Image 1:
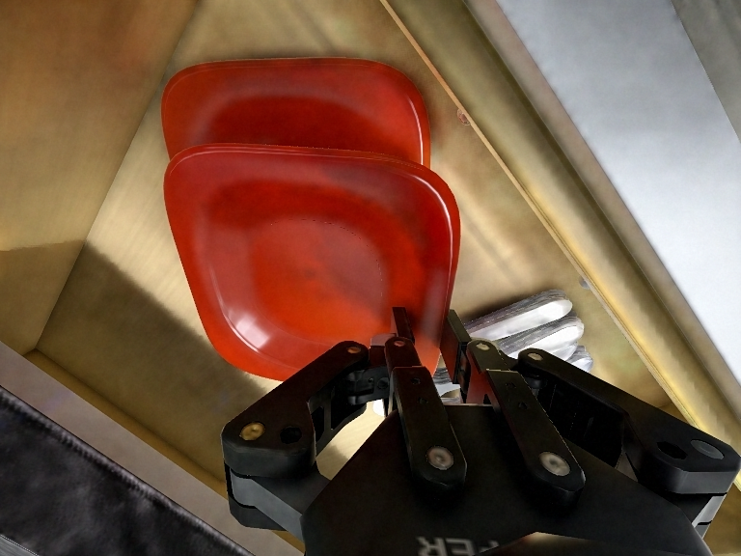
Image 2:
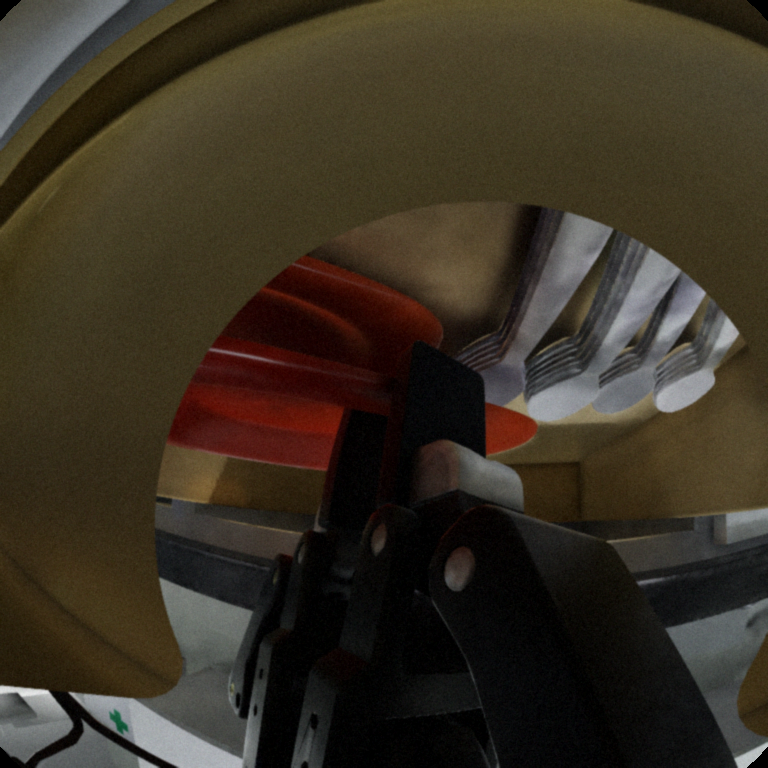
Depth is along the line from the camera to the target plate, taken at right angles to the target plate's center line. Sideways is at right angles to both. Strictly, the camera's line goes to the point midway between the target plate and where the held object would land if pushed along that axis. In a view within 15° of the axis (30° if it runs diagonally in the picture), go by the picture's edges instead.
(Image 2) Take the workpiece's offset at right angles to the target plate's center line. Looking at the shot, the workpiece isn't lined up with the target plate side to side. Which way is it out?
Right
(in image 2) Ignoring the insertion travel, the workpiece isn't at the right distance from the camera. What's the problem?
It's too close to the camera.
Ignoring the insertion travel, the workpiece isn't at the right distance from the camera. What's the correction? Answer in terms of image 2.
Move it farther from the camera.
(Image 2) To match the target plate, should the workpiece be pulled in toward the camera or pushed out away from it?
Pushed out
